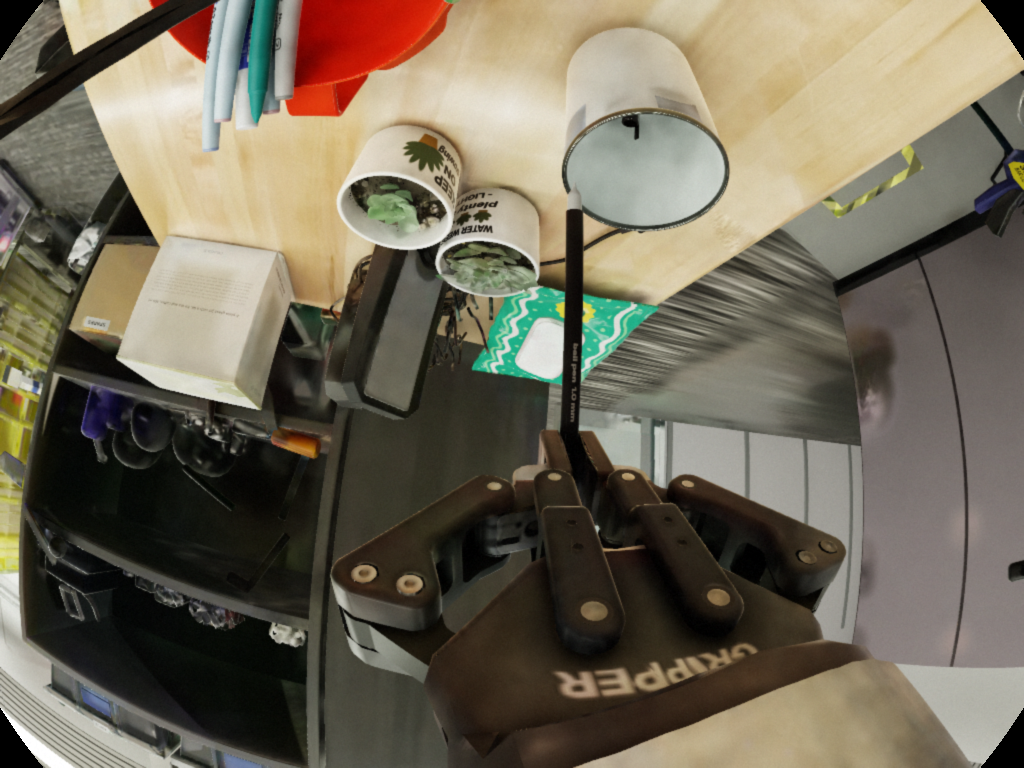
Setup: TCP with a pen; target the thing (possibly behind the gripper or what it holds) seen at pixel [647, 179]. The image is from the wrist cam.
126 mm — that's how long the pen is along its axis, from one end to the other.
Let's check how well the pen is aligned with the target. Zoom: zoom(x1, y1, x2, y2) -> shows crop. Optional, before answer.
zoom(190, 0, 760, 570)
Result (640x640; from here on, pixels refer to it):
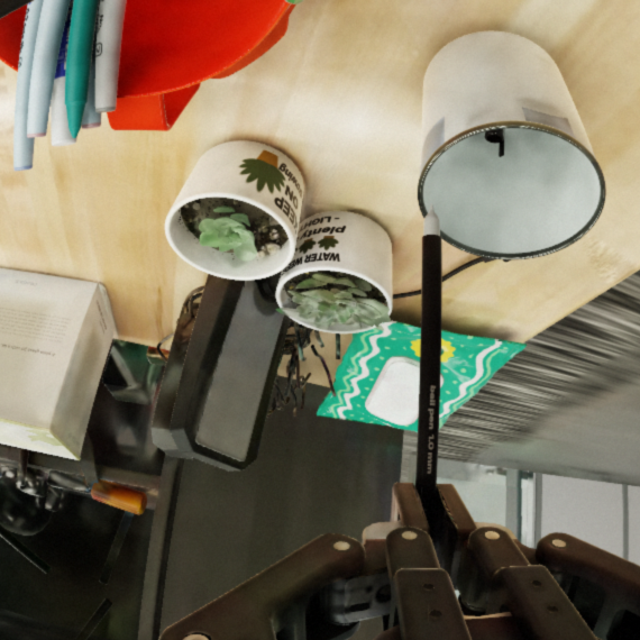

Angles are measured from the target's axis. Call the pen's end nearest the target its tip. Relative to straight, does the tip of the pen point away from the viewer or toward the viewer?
toward
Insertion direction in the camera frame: [0.09, -0.95, 0.31]
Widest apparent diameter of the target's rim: 179 px
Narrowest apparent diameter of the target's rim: 129 px
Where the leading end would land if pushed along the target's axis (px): (431, 199)
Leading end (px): (431, 203)

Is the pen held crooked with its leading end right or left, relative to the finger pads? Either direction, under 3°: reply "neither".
neither
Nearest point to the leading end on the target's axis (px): (513, 206)
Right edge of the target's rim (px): (601, 204)

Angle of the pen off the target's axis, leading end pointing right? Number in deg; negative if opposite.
1
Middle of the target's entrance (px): (513, 201)

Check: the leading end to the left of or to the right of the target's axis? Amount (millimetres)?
31.4 mm left
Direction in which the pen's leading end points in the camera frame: [0.04, -1.00, 0.01]
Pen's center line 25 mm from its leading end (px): (431, 262)
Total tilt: 18°
